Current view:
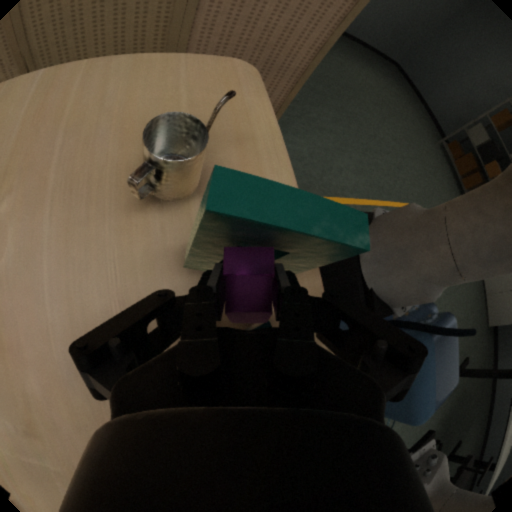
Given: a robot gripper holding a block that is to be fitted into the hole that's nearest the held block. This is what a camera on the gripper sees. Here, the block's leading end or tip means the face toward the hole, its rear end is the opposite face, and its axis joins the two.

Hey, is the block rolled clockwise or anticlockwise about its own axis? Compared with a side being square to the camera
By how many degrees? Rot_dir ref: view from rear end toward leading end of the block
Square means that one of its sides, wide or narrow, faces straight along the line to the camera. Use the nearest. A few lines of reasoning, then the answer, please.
Across its leading end, its midline runs from [228, 264] to [270, 264]
Square to the camera, that would run from [228, 264] to [270, 264]
So it's rolled about 0°
Answer: 0°

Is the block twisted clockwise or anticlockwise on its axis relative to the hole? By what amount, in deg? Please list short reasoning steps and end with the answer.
Across its leading end, its midline runs from [228, 264] to [270, 264]
Matched to the hole, that would run from [228, 262] to [268, 267]
So it's rolled about 20° anticlockwise
Answer: 20° anticlockwise

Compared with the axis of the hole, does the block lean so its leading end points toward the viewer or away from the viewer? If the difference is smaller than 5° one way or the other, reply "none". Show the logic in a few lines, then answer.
If it were straight, the block would be seen about 77° from end-on
It's seen about 70° from end-on
Its rear end leans 77 - 70 = 7° toward the viewer, so its leading end points away from the viewer
Answer: away

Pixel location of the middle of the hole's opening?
[249, 258]

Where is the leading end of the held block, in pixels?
[249, 264]

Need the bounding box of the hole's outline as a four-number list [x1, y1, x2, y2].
[218, 242, 290, 269]

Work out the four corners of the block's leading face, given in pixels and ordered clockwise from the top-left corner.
[223, 246], [274, 246], [266, 277], [231, 277]

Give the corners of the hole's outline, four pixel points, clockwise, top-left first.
[218, 263], [241, 242], [290, 252], [255, 269]

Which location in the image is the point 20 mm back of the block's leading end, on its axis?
[248, 291]

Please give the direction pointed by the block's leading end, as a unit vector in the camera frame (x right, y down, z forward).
[-0.01, -0.93, 0.38]

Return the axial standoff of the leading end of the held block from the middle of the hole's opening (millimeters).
7.7

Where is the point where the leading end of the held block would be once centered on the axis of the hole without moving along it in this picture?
[248, 268]

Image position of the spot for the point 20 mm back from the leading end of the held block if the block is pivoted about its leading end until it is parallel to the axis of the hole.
[246, 292]

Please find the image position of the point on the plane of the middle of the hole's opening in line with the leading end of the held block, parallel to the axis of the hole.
[250, 254]
